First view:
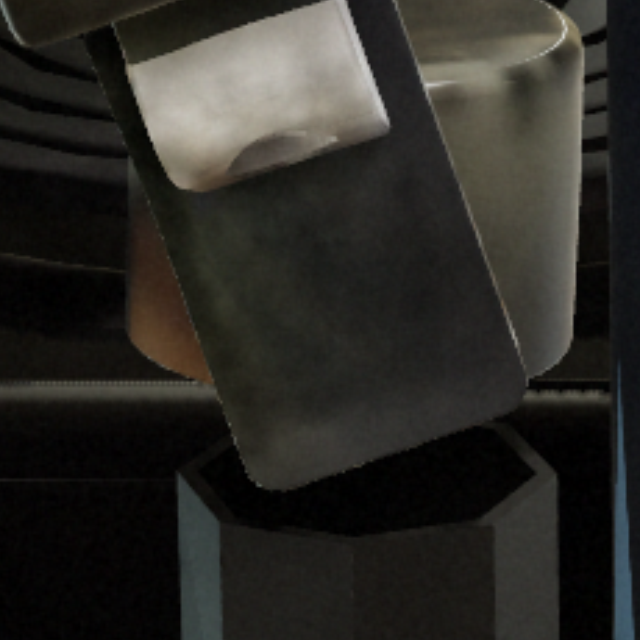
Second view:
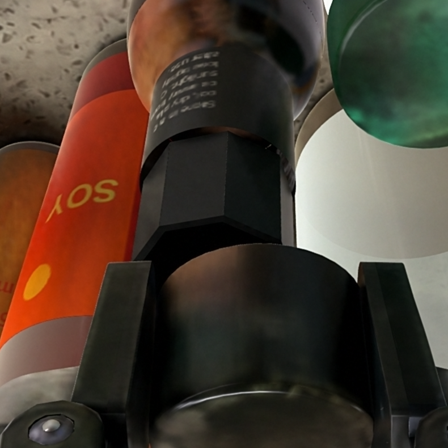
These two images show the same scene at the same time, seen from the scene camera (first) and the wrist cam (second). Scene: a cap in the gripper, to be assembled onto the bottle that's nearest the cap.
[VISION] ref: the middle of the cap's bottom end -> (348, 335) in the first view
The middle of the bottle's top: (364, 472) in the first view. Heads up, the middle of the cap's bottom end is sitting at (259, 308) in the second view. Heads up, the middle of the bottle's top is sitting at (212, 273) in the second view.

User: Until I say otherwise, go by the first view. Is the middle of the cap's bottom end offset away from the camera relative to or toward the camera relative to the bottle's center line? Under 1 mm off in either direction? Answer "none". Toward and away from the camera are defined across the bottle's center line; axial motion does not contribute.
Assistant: away
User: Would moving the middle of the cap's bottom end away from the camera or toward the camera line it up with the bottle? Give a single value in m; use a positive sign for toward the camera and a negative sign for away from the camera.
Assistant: 0.0080
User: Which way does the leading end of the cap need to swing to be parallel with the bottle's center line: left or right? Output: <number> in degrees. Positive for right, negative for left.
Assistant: 4
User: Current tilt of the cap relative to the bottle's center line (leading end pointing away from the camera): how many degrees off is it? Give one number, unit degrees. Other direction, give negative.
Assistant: -1
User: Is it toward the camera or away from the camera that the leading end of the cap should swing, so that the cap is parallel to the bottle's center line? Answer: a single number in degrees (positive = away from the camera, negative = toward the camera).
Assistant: 1
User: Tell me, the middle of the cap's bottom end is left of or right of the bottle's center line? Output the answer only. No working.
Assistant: left
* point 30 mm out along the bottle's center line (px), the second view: (203, 427)
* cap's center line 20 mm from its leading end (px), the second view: (261, 420)
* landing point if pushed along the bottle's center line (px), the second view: (259, 272)
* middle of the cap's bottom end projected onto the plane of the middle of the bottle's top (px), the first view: (350, 433)
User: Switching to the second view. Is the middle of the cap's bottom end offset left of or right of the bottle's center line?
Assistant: right
